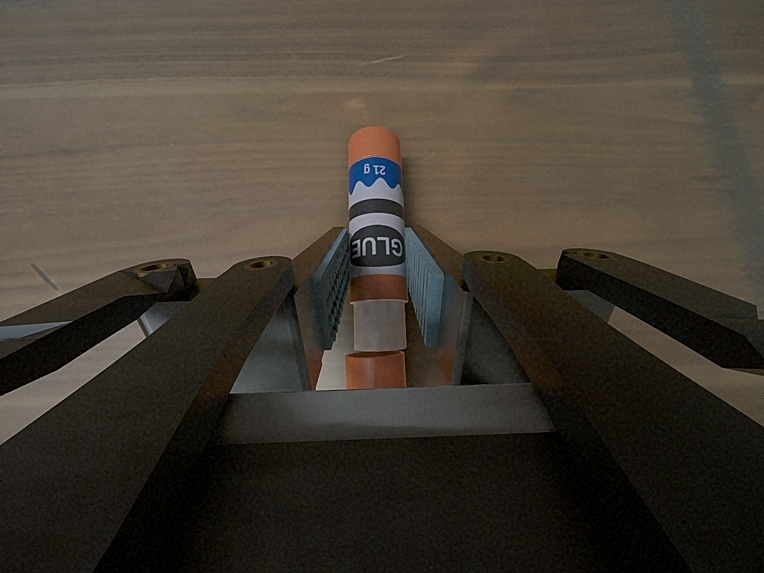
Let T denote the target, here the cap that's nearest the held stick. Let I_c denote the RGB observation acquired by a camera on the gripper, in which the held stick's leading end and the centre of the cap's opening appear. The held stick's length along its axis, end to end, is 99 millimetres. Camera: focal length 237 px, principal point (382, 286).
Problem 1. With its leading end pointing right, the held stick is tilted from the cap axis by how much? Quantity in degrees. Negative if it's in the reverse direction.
-1
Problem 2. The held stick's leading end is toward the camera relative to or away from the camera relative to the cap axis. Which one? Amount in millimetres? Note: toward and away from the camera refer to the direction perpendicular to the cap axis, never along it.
Can't tell exactly from this view: probably between 15 mm toward and 2 mm away. A closer look or another angle would help.
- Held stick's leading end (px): (380, 348)
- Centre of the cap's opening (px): (374, 353)
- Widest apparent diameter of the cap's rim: 53 px
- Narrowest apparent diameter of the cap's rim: 6 px
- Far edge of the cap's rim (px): (374, 350)
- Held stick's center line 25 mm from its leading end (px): (378, 291)
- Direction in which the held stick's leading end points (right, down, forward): [0.03, 0.99, -0.15]
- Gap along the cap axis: 2 mm
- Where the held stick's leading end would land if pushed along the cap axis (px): (380, 353)
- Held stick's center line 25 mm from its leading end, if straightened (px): (377, 292)
